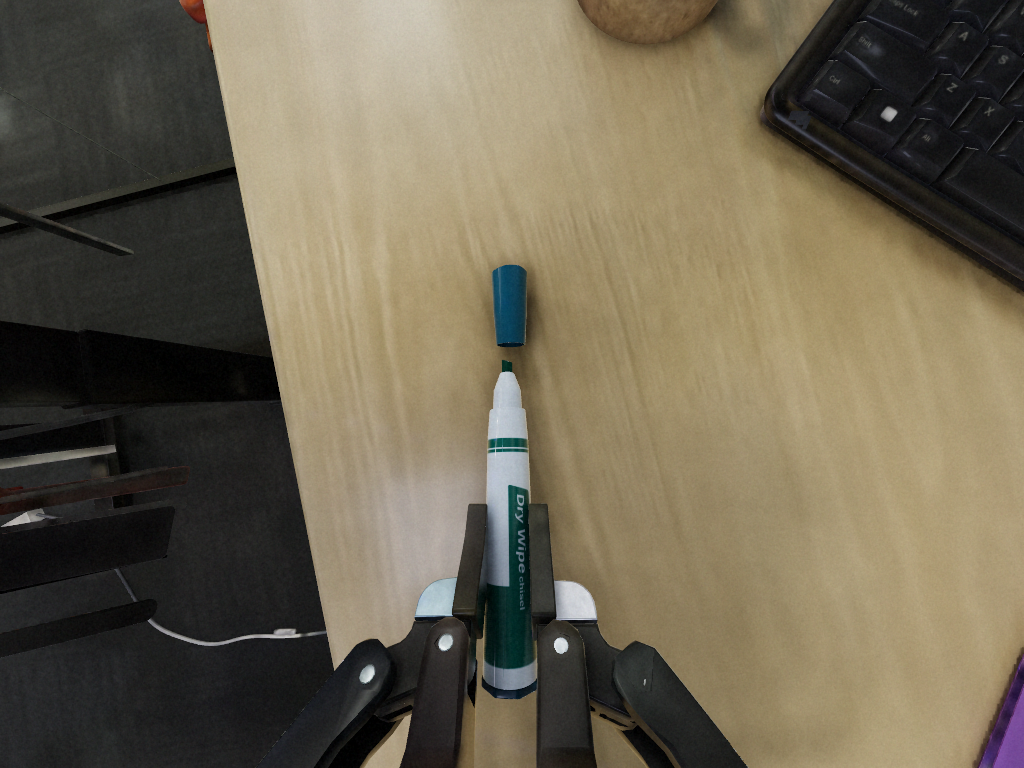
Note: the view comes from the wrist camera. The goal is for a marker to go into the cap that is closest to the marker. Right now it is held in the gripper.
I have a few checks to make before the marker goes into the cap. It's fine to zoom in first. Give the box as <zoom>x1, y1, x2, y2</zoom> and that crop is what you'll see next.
<zoom>450, 320, 550, 420</zoom>
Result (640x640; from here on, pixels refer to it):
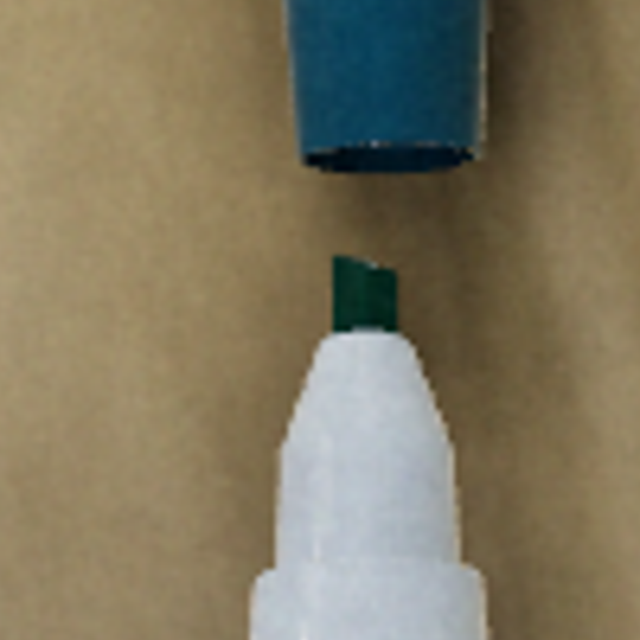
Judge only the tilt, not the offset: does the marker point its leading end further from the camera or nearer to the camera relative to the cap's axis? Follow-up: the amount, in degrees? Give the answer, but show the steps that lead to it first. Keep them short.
If it were straight, the marker would be seen about 83° from end-on
It's seen about 68° from end-on
Its back end leans 83 - 68 = 15° nearer to the camera, so its leading end points further from the camera
Final answer: Further, 15 deg
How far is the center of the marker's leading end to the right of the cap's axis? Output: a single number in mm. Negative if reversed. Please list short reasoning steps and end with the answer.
Leading end at [358, 250], cap at [389, 159]
Gap along the axis ≈ 7.4 mm
Pushed straight in, it lands at [355, 148]
Its miss has a component of 33.5 px to the left
Scale that way ≈ 13.61 px/mm
Offset = 33.5 / 13.61 = 2.5 mm
Final answer: -2.5
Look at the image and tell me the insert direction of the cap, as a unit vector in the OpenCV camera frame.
[-0.03, -1.00, 0.05]
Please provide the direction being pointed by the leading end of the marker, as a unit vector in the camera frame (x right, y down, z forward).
[-0.01, -0.95, 0.30]
